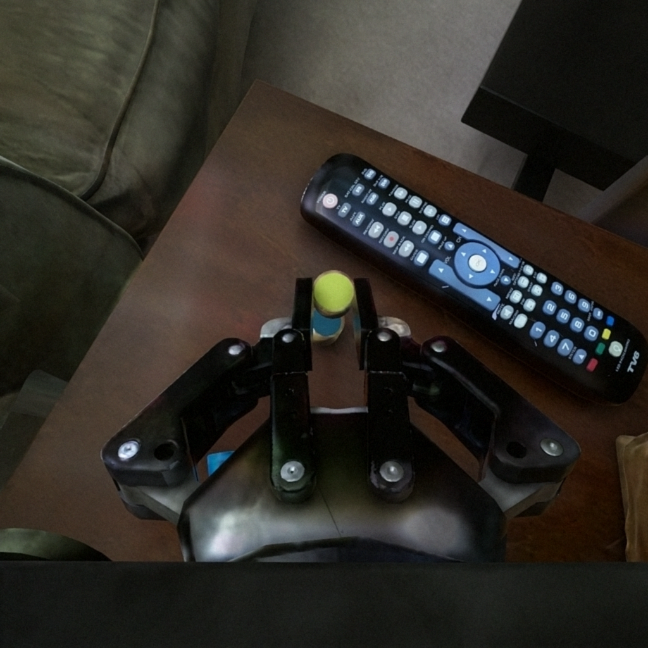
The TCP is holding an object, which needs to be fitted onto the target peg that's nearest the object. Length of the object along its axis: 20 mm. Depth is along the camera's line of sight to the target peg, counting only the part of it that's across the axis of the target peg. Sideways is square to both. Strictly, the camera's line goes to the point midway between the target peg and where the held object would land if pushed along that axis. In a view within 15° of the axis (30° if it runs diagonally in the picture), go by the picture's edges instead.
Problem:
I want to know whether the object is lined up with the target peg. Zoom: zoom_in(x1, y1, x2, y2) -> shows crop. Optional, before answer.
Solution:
zoom_in(270, 240, 370, 340)
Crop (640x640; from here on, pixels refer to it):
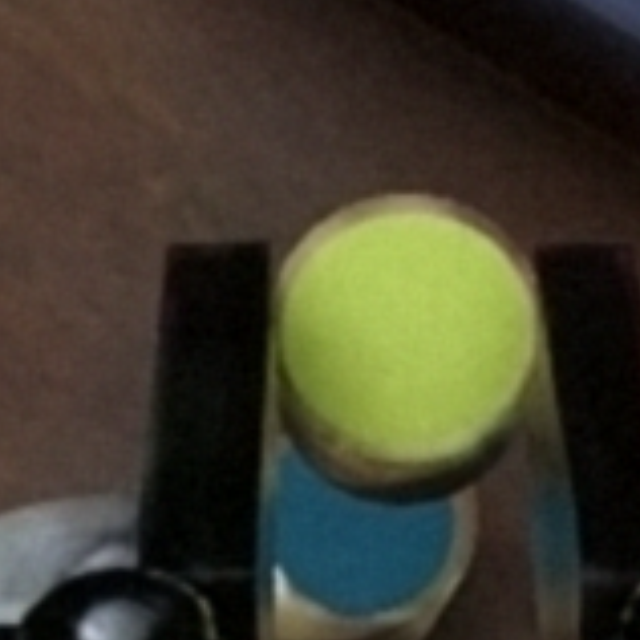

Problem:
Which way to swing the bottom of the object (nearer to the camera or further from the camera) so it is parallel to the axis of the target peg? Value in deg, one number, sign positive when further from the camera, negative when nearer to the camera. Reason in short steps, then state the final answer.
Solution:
If it were straight, the object would be seen about 23° from end-on
It's seen about 11° from end-on
Its upper end leans 23 - 11 = 12° nearer to the camera, so its bottom points further from the camera
So: -12

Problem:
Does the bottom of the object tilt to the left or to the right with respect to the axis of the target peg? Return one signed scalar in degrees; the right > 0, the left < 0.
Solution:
3

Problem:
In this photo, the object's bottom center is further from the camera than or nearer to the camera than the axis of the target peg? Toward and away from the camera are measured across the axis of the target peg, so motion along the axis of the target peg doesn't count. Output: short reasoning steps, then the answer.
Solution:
Bottom at (401, 382), target peg at (367, 507)
Gap along the axis ≈ 21.4 mm
Pushed straight on, it lands at (360, 479)
Its miss has a component of 23.4 px further from the camera
Scale that way ≈ 11.81 px/mm
Offset = 23.4 / 11.81 = 2.0 mm
So: Further

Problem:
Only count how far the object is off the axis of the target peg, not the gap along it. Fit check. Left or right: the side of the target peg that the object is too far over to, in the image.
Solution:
Left

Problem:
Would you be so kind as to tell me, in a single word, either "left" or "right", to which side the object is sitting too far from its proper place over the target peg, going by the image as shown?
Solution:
left
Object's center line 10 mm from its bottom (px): (404, 354)
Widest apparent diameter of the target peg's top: 228 px
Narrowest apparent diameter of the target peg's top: 211 px
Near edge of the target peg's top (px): (323, 607)
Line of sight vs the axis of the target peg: 20 degrees
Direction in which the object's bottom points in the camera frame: [0.00, 0.15, 0.99]
